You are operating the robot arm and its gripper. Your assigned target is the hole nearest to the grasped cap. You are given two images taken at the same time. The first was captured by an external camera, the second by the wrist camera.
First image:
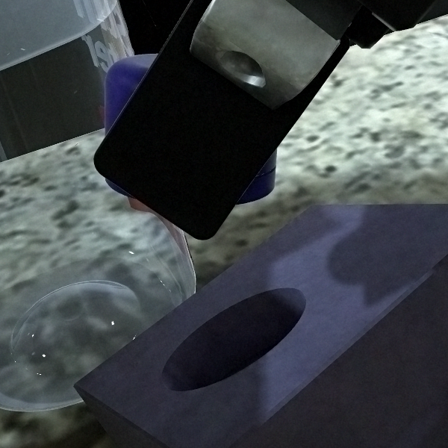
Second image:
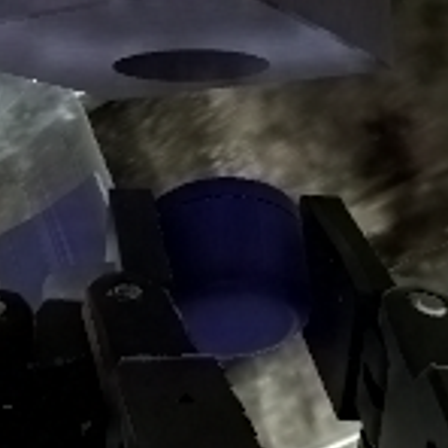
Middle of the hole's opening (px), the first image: [233, 336]
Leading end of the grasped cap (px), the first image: [191, 181]
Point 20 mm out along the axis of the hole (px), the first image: [180, 251]
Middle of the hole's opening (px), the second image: [190, 66]
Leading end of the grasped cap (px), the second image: [220, 223]
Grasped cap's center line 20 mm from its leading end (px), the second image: [229, 322]
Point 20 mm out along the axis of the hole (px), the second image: [191, 165]
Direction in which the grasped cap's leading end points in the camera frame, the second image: [0.01, -0.72, 0.69]
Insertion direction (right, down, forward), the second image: [0.01, -0.98, 0.20]
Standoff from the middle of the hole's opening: 31.6 mm
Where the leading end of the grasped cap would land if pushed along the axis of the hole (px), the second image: [217, 56]
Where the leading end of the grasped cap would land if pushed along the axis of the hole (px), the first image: [277, 324]
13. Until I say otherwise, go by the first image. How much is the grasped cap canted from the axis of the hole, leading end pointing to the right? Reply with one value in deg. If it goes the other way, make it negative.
-31
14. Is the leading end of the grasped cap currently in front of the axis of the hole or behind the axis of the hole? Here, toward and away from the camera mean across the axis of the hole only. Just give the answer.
In front
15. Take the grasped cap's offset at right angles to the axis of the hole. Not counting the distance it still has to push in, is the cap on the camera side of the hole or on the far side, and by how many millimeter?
On the camera side, 6.9 mm.
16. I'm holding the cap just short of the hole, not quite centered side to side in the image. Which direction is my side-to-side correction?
Leftward.
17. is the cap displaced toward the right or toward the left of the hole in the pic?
toward the right
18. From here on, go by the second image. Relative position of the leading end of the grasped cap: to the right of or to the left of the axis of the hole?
Right
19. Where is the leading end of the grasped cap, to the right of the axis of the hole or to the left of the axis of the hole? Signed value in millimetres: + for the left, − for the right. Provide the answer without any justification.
-5.4
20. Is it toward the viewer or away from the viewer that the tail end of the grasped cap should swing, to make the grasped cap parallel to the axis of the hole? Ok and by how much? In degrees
Away, 32°
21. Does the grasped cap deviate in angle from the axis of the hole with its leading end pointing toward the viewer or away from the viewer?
Away
